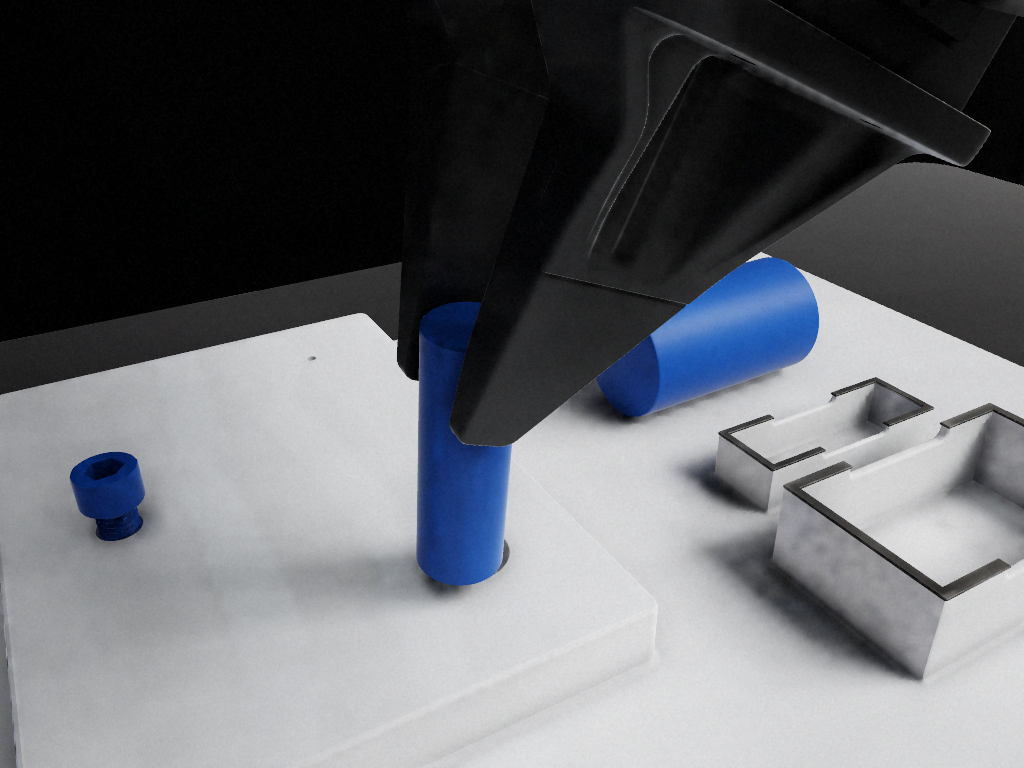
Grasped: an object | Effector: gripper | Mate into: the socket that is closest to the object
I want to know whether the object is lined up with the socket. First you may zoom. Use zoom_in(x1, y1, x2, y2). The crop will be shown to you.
zoom_in(170, 150, 730, 710)
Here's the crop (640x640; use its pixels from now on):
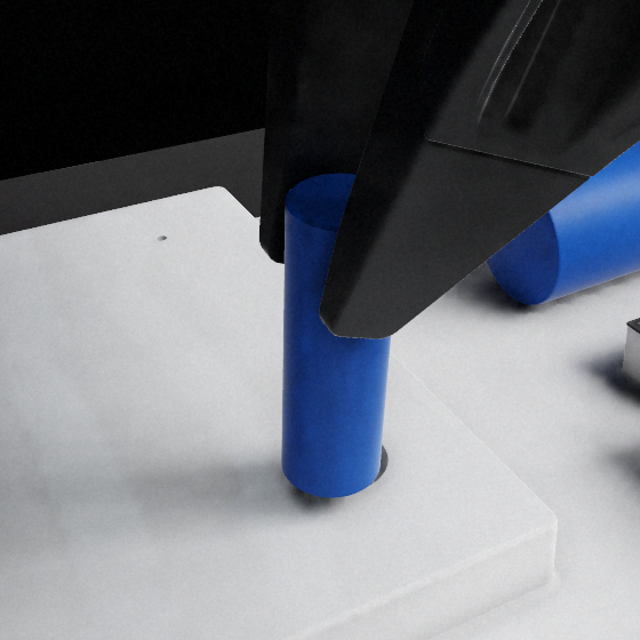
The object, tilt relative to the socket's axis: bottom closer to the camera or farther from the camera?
farther
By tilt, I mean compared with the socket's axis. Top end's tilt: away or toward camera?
toward
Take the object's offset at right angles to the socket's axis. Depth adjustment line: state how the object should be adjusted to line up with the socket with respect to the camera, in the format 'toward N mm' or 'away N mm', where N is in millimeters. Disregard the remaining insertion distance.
away 7.5 mm
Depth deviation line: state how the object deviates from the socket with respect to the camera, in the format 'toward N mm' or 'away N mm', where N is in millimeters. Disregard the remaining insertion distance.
toward 7.5 mm
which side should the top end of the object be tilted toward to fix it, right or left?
left
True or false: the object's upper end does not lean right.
false
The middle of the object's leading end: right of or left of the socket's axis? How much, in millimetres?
1.4 mm left
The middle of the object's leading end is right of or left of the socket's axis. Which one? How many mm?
1.4 mm left
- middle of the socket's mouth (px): (338, 459)
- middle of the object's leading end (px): (330, 464)
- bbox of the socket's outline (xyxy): [289, 429, 387, 492]
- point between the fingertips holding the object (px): (330, 299)
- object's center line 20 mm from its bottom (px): (335, 368)
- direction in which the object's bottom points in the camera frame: [-0.07, 0.84, 0.54]
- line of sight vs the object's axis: 46°
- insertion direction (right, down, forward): [0.01, 0.87, 0.49]
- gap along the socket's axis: 5.4 mm
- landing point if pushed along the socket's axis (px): (332, 489)
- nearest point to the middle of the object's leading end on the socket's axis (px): (337, 434)
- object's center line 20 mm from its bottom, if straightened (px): (325, 363)
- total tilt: 6°
